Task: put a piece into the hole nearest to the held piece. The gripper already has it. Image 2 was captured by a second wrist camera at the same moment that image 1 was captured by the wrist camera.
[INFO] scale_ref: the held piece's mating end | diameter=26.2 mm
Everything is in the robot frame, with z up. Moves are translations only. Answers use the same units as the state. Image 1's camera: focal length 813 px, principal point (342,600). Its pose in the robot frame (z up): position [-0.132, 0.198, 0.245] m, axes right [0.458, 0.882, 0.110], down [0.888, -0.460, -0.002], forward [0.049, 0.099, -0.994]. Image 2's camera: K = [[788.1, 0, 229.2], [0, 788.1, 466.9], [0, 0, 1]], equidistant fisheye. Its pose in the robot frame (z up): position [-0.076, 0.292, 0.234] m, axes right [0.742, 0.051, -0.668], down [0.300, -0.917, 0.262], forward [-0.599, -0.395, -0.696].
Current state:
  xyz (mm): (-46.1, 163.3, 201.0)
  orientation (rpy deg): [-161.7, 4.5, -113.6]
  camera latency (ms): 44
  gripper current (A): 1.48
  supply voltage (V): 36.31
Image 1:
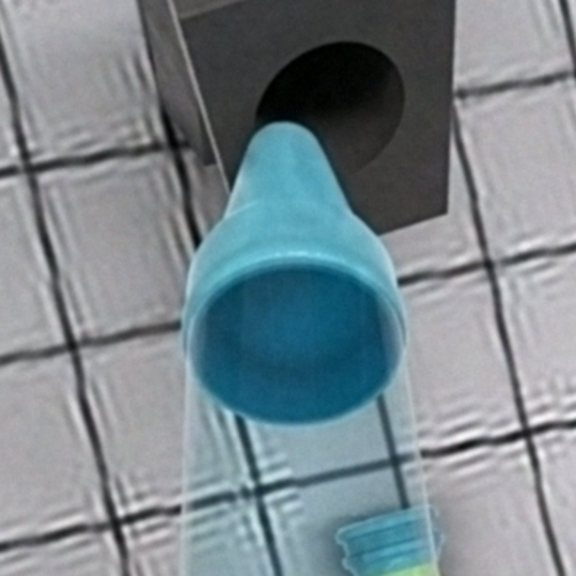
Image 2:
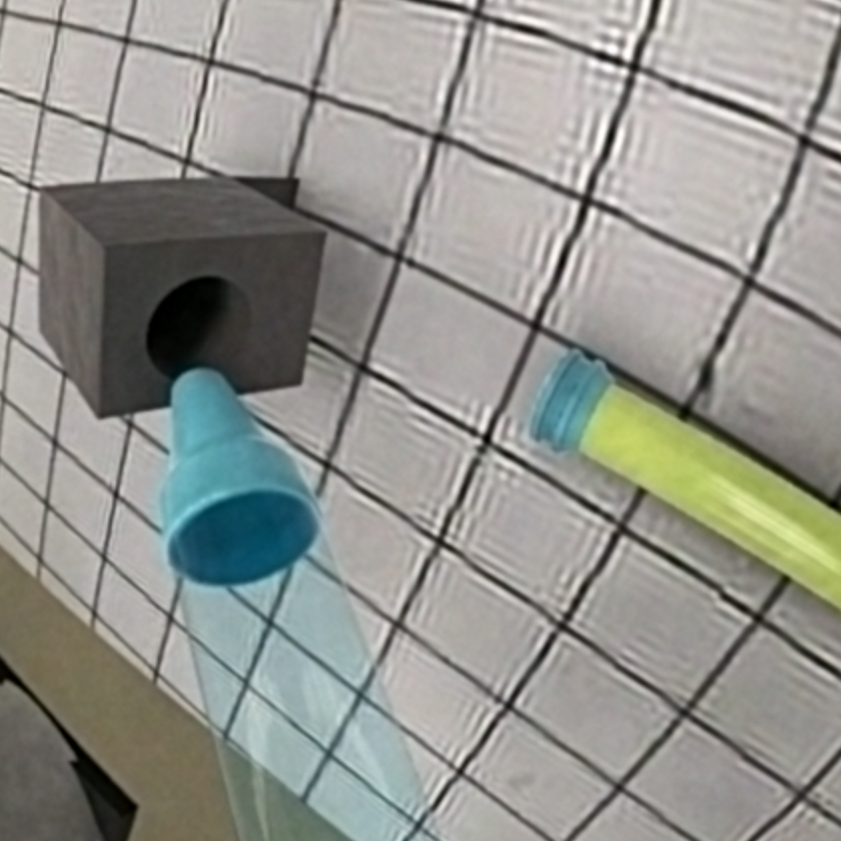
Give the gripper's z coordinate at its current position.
201.0
